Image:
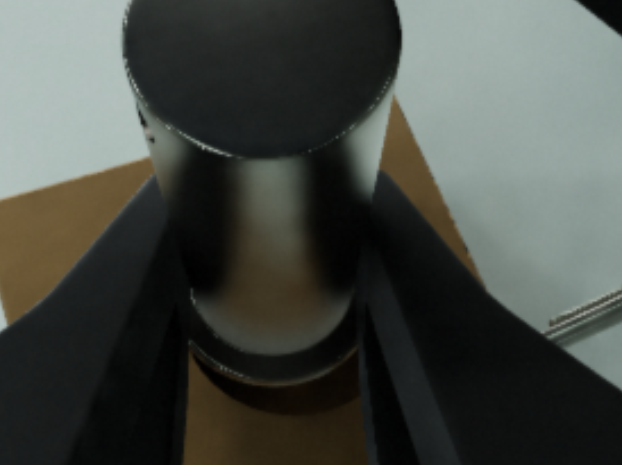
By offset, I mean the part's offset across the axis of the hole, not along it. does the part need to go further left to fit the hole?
no
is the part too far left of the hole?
yes
